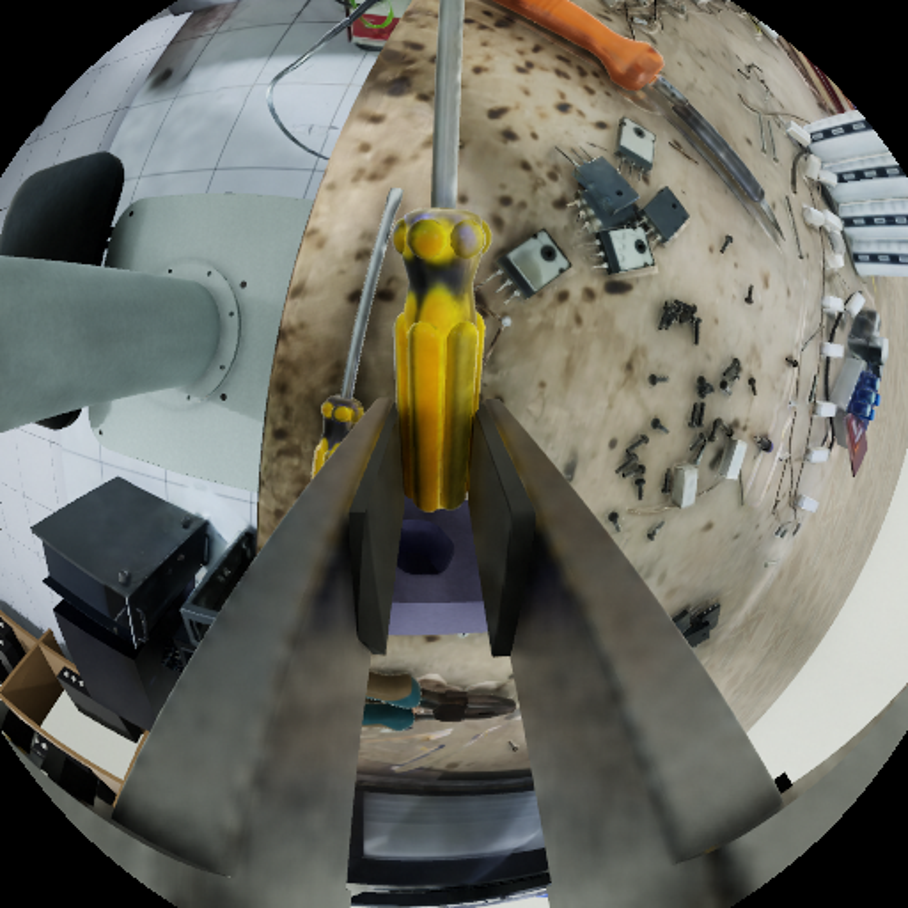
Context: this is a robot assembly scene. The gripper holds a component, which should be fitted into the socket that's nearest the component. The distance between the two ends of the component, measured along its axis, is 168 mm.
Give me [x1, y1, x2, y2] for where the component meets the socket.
[190, 170, 640, 620]
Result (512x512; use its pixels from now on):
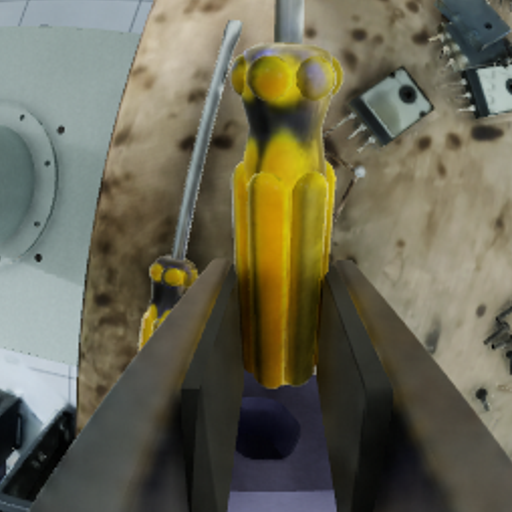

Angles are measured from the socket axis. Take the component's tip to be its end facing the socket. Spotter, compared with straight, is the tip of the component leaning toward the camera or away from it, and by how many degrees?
Away from the camera, 3°

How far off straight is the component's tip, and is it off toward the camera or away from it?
3°, away from the camera

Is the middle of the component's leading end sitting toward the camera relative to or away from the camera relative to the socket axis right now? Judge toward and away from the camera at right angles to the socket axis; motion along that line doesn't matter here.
away

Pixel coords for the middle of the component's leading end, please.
(280, 368)

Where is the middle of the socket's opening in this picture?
(261, 426)

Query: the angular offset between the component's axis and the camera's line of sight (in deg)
46°

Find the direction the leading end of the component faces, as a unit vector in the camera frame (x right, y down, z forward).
[-0.04, 0.79, 0.61]

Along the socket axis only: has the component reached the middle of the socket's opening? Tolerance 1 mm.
no

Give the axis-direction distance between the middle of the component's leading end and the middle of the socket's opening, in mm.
10.8 mm

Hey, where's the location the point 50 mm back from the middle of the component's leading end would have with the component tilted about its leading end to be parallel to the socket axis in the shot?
(346, 168)

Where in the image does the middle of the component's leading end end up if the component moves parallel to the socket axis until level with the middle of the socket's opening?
(270, 397)

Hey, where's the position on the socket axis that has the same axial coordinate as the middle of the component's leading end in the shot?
(271, 397)

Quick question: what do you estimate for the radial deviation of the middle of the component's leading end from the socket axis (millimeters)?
10.3 mm
